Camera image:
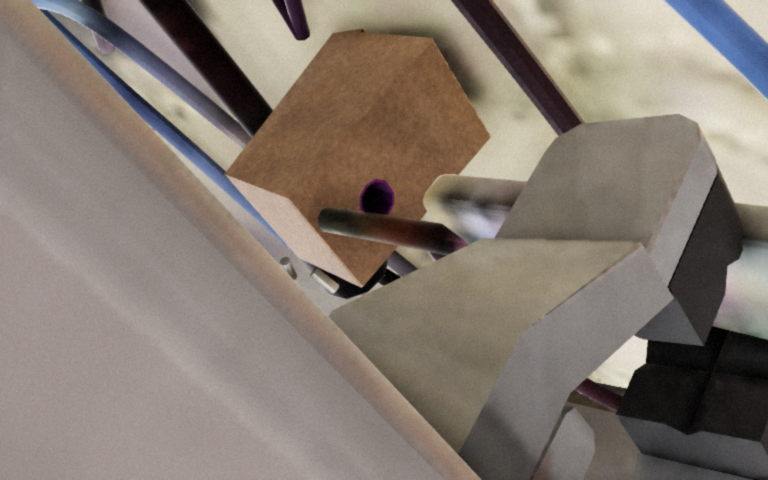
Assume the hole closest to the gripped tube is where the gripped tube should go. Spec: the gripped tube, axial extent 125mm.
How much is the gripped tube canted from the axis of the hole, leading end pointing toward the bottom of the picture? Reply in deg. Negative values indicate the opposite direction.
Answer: 6
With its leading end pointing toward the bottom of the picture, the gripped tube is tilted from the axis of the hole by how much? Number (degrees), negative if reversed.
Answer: 6
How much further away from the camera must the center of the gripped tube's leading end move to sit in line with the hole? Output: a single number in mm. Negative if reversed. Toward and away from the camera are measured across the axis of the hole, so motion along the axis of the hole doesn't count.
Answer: 12.8
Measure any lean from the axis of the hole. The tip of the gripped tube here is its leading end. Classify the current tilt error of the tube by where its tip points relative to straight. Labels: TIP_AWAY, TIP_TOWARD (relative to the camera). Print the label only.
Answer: TIP_AWAY
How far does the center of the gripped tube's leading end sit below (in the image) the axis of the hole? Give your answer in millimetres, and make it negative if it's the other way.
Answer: 7.1
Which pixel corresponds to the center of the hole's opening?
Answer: (377, 200)
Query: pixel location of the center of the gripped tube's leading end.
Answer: (327, 219)
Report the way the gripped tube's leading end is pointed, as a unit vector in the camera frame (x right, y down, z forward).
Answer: [-0.60, -0.13, 0.79]
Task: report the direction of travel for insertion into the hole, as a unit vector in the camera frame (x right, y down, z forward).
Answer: [-0.59, -0.23, 0.77]
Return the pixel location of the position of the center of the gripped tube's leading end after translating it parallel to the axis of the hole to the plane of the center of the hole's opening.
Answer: (318, 215)
